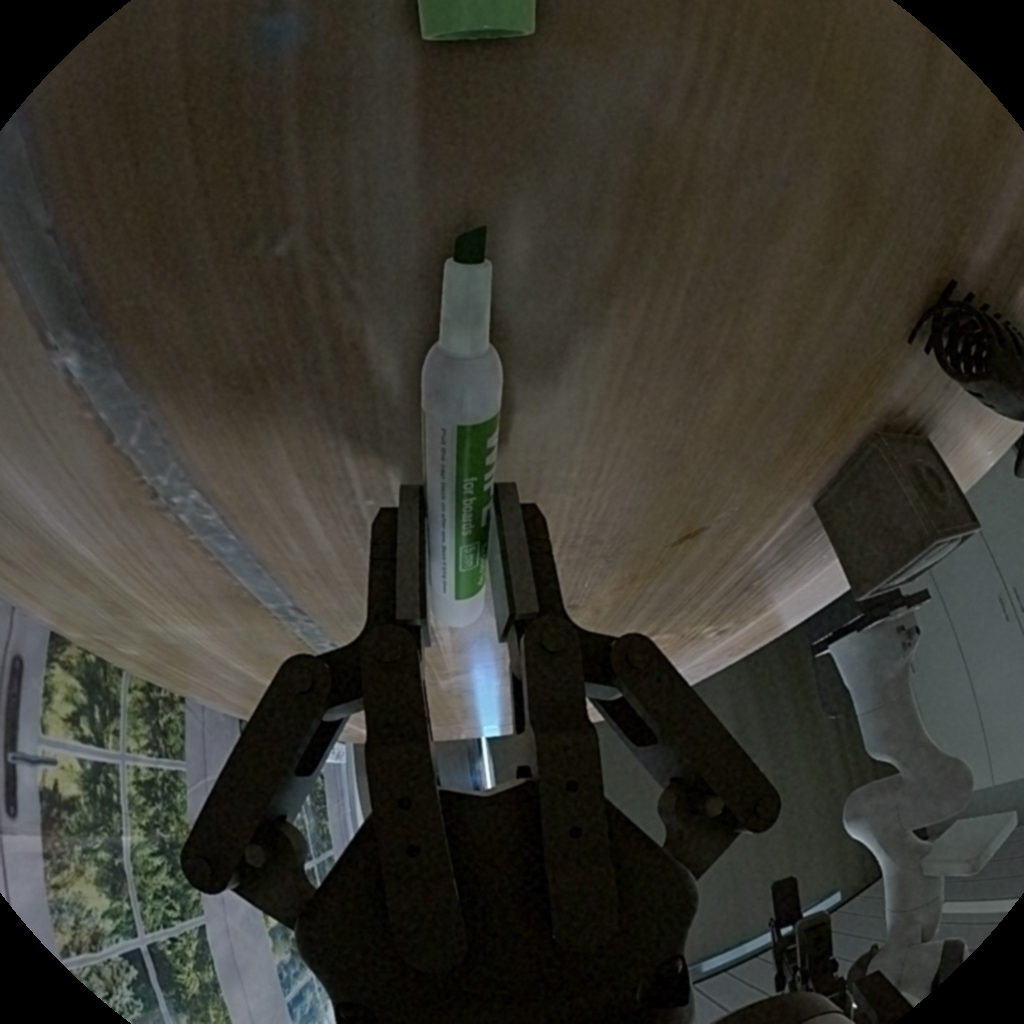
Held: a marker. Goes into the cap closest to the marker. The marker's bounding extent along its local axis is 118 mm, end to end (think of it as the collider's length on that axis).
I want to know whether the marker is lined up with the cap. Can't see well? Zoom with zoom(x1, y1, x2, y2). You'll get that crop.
zoom(210, 0, 670, 460)
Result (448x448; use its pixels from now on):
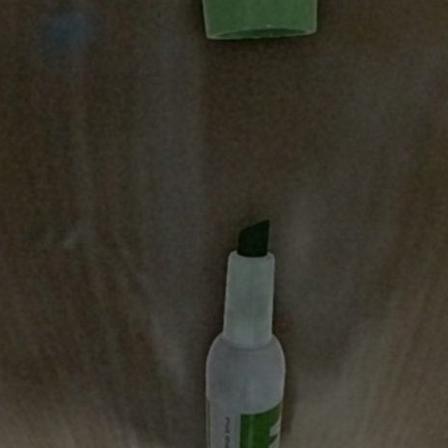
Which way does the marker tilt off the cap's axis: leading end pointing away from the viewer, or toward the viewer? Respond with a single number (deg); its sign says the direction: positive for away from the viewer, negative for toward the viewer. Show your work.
Leading end at [260, 218]
30 mm back along its center line: [250, 365]
If it were straight, that would be at [269, 354]
The difference has a component of 11.7 px toward the viewer
At about 2.92 px/mm, that's 11.7 / 2.92 = 4.0 mm
Its back end leans asin(4.0 / 30) = 8° that way, so its leading end points away from the viewer
Answer: +8
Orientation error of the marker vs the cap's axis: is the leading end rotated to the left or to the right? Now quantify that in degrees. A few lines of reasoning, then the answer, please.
Leading end at [260, 218]
30 mm back along its center line: [250, 365]
If it were straight, that would be at [269, 354]
The difference has a component of 19.4 px to the left
At about 4.88 px/mm, that's 19.4 / 4.88 = 4.0 mm
Its back end leans asin(4.0 / 30) = 8° that way, so its leading end points to the right
Answer: 8° right
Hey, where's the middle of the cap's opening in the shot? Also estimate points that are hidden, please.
[261, 33]
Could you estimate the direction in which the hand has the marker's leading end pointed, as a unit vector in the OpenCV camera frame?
[0.10, -0.67, -0.74]
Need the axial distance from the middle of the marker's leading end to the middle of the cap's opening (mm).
32.6
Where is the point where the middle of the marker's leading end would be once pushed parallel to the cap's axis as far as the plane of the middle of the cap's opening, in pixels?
[248, 32]
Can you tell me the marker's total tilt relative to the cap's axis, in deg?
11
